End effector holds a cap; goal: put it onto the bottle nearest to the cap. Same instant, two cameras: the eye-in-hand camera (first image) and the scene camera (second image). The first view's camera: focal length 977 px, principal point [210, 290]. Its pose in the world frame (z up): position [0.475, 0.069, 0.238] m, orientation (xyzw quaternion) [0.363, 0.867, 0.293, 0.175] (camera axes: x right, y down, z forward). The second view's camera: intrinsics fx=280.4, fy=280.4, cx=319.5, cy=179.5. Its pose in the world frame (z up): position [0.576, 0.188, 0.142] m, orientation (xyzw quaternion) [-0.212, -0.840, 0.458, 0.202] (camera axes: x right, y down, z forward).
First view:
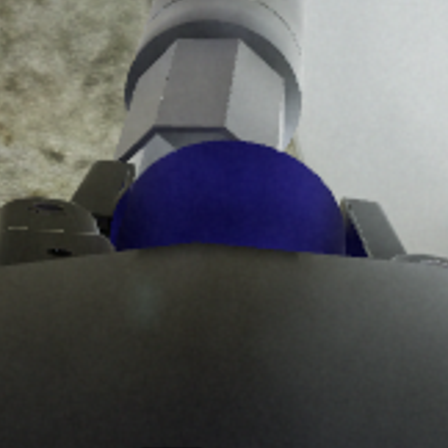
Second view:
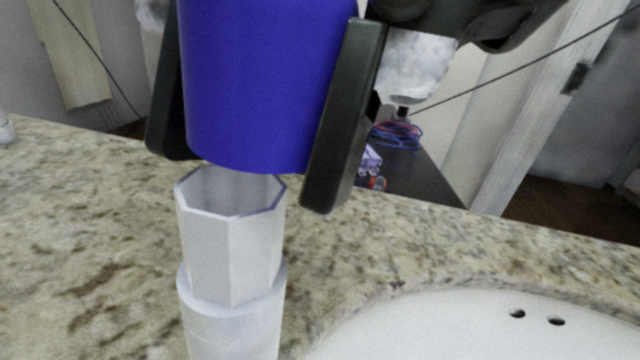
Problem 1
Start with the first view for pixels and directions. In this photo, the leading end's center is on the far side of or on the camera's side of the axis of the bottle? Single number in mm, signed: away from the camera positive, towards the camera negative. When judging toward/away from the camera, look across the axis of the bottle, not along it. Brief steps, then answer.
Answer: The first view: leading end at [231, 238], bottle at [193, 198]
The second view: leading end at [264, 139], bottle at [232, 185]
Let g be the gap along the axis, d the offset away from the first view's camera, and s the offset to the right in the first view
s ≈ 7.1 mm
In the first view it looks 5.2 mm out along the axis: 0.57 g + 0.82 d - 0.03 s = 5.2
In the second view it looks 11.8 mm out along the axis: 0.84 g - 0.43 d - 0.32 s = 11.8
Solving: g = 14.8 mm, d = -3.7 mm
=> -3.7
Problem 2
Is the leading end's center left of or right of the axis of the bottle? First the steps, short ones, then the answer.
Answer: Leading end at [231, 238], bottle at [193, 198]
Gap along the axis ≈ 14.8 mm
Pushed straight on, it lands at [237, 187]
Its miss has a component of 41.5 px right
Scale that way ≈ 5.81 px/mm
Offset = 41.5 / 5.81 = 7.1 mm
=> right
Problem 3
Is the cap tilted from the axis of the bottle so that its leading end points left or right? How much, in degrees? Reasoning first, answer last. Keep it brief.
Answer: Leading end at [231, 238]
10 mm back along its center line: [226, 277]
If it were straight, that would be at [226, 278]
The difference has a component of 0.3 px right
At about 6.6 px/mm, that's 0.3 / 6.6 = 0.0 mm
Its rear end leans asin(0.0 / 10) = 0° that way
=> 0°
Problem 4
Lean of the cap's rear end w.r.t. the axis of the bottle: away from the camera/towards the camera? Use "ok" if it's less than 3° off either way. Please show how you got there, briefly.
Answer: If it were straight, the cap would be seen about 37° from end-on
It's seen about 36° from end-on
Its rear end leans 37 - 36 = 1° towards the camera, so its leading end points away from the camera
=> ok
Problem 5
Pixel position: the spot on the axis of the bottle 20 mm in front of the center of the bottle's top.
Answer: [180, 270]
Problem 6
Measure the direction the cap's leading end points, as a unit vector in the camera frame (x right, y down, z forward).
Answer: [0.08, -0.63, 0.77]
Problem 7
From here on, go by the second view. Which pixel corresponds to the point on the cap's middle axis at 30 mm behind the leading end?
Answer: [273, 1]
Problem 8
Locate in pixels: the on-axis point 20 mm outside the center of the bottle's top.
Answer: [231, 115]
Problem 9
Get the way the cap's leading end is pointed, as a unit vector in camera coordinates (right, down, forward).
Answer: [-0.15, 0.86, 0.49]
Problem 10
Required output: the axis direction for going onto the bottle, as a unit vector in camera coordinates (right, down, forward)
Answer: [-0.15, 0.85, 0.50]
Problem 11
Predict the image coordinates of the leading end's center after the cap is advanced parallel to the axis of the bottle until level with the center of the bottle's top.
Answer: [262, 187]
